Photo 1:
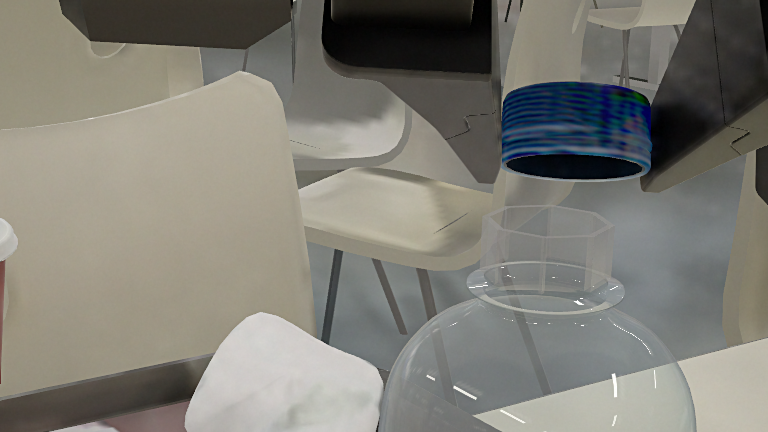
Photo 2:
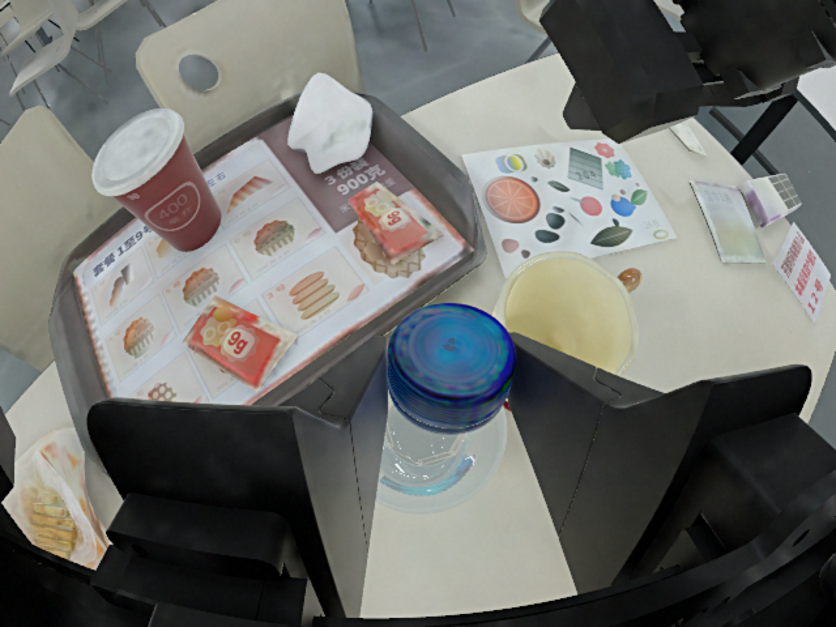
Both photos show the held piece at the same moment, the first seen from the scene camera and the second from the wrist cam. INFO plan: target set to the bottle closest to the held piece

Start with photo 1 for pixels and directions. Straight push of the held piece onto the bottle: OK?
No. Tilt the held piece's back end 23° nearer to the camera, pivoting on its bottom. Shift the held piece 4.7 mm to the left and 9.4 mm nearer to the camera. Then guide it straight on.
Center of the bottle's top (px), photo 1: (548, 220)
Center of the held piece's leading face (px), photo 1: (573, 168)
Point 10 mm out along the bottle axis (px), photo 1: (550, 174)
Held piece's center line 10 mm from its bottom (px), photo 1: (575, 123)
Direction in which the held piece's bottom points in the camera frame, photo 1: [-0.06, 0.99, -0.14]
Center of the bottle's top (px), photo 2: (425, 418)
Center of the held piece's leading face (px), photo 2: (447, 382)
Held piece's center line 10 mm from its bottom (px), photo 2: (451, 360)
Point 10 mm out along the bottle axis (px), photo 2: (427, 414)
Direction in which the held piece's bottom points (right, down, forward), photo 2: [-0.03, 0.69, 0.73]
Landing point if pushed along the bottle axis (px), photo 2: (444, 387)
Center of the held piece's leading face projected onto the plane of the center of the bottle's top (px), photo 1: (570, 211)

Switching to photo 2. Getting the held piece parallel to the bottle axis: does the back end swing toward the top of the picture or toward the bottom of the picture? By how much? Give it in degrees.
23° down
